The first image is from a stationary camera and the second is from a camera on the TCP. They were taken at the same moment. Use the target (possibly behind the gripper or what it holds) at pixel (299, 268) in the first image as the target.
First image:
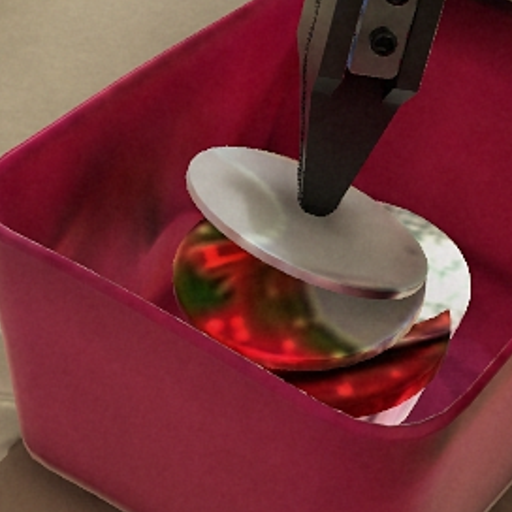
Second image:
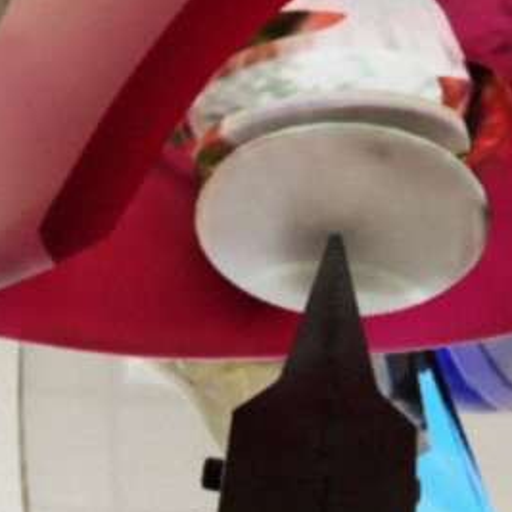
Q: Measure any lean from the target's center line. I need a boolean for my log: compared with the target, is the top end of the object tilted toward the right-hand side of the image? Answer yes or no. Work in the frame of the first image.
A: yes
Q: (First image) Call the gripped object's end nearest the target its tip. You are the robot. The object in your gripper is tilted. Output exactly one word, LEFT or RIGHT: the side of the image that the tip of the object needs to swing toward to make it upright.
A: RIGHT
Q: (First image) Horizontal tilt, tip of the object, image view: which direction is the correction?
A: Right
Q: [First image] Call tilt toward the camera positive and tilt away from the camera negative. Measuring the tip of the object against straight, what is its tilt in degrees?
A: +15°
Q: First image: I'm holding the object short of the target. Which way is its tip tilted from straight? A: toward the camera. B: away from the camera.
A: A
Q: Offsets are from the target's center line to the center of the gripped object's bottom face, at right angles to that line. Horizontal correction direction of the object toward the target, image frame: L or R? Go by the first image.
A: L
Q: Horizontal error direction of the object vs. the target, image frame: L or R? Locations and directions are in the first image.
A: R
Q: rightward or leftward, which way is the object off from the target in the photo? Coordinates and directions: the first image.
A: rightward
